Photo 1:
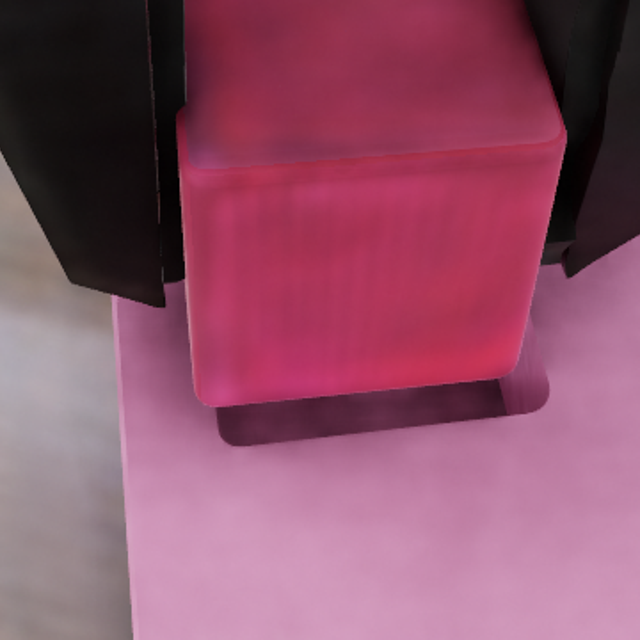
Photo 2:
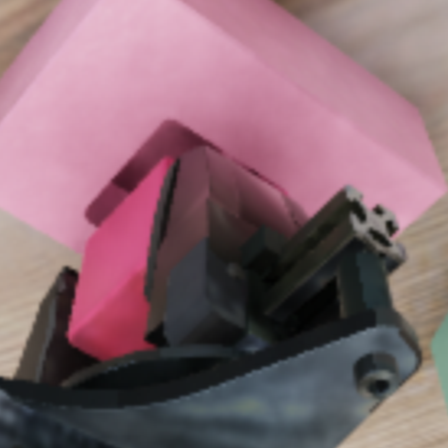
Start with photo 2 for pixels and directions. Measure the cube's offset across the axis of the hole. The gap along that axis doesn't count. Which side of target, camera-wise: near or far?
Far.
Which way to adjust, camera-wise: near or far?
Near.
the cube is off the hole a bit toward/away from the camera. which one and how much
away, 3.2 mm
